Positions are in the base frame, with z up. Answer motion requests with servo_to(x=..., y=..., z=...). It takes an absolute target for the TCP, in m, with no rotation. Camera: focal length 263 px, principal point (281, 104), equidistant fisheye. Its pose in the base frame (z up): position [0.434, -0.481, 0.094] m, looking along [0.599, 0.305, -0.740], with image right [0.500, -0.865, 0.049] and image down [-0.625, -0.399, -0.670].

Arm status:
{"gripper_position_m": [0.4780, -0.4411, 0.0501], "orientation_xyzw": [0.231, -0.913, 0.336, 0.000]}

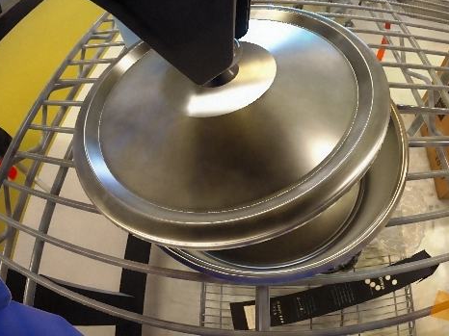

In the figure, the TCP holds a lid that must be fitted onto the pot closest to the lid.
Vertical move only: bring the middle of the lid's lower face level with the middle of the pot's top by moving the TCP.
servo_to(x=0.4780, y=-0.4411, z=0.0402)
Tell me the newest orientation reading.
[0.231, -0.913, 0.336, 0.000]
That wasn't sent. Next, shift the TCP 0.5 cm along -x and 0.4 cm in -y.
servo_to(x=0.4730, y=-0.4451, z=0.0501)
